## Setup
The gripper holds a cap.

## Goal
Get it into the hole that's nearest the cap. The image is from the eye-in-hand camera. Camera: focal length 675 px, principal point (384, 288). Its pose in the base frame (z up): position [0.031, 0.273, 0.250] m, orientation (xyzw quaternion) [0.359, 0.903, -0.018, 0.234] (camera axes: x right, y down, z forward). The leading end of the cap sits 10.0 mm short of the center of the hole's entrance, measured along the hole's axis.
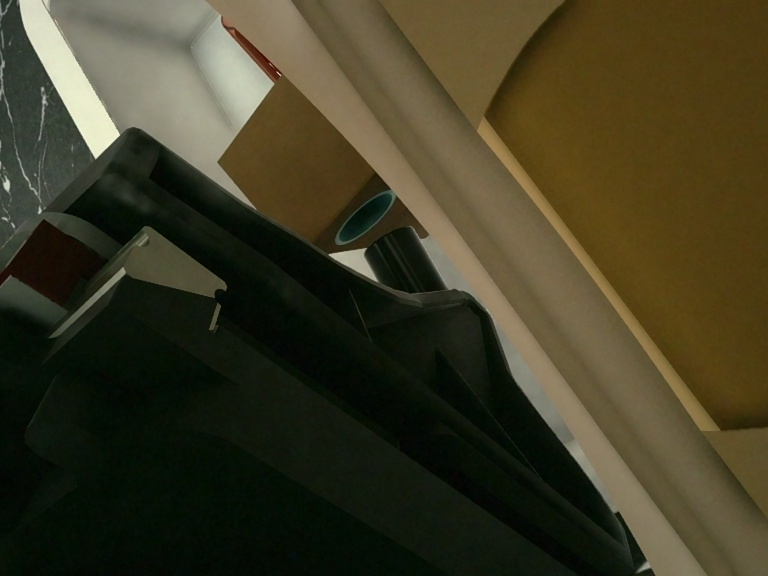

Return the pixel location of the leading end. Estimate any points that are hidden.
(387, 241)
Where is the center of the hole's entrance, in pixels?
(365, 218)
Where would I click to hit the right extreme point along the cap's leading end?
(412, 226)
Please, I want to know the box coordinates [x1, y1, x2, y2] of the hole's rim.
[339, 193, 392, 241]
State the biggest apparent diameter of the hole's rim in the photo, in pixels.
69
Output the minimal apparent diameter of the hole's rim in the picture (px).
20
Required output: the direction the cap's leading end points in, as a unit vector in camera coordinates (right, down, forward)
[-0.48, -0.86, 0.20]
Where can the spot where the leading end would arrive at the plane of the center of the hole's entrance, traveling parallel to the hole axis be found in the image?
(364, 214)
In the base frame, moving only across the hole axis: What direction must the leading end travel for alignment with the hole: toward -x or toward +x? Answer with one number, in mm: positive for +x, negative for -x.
1.5
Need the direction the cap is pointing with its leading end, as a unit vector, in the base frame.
[-0.18, -0.98, -0.09]
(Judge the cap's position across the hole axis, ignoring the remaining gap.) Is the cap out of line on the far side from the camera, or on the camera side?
On the camera side, 3.3 mm.
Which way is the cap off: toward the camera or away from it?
Toward the camera, 3.3 mm.
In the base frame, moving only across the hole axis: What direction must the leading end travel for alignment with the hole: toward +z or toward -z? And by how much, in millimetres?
2.9 mm -z
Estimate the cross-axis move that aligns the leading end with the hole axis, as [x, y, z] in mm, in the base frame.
[1.5, 0.0, -2.9]
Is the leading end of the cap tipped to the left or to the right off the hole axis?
Right
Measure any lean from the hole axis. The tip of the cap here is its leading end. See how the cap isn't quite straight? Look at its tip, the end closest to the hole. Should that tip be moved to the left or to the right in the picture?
Left
